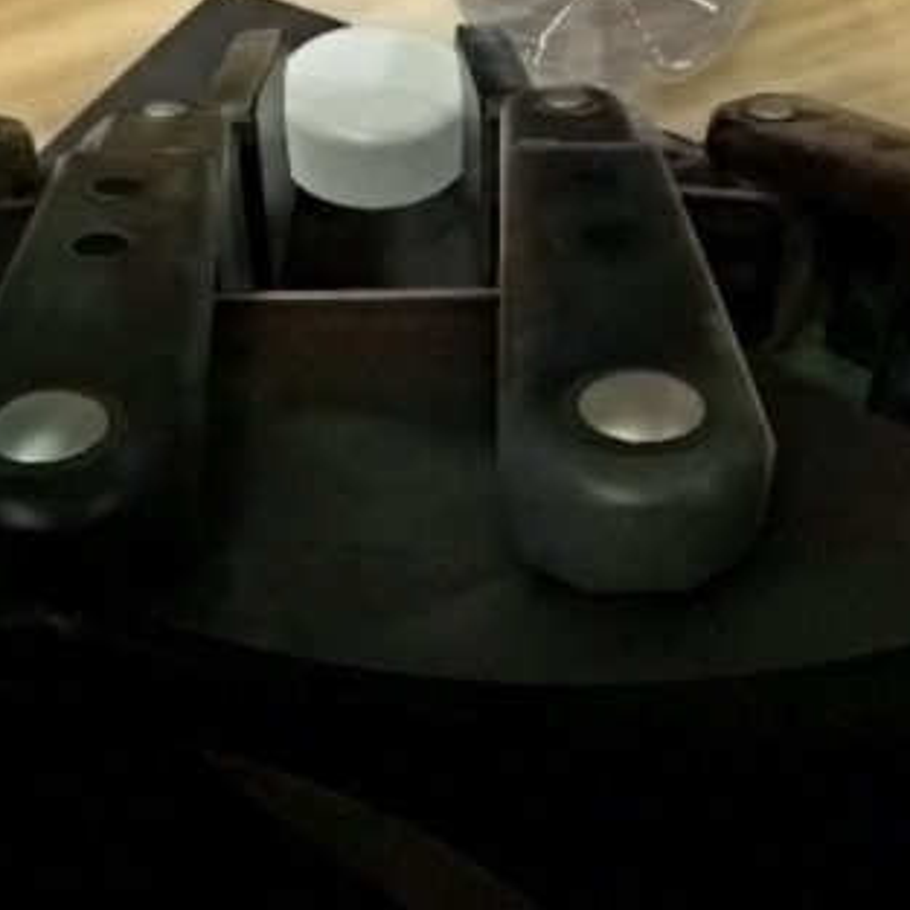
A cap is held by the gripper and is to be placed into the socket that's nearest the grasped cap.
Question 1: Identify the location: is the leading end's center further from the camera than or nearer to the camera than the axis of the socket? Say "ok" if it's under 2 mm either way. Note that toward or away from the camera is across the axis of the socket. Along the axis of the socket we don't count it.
Nearer
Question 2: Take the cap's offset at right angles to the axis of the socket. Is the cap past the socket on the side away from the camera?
No
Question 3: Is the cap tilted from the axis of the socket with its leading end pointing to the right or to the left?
Right
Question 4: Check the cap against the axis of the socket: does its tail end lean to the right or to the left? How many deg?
10 deg left
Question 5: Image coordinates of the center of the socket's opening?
(384, 185)
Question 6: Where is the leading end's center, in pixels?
(376, 143)
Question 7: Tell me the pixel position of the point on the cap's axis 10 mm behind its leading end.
(373, 82)
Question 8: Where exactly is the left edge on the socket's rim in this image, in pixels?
(296, 169)
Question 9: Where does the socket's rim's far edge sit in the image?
(394, 130)
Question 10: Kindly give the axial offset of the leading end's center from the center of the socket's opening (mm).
15
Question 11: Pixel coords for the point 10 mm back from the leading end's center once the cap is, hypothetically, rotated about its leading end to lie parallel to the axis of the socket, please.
(387, 82)
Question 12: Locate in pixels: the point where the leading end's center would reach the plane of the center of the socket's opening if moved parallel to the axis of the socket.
(362, 220)
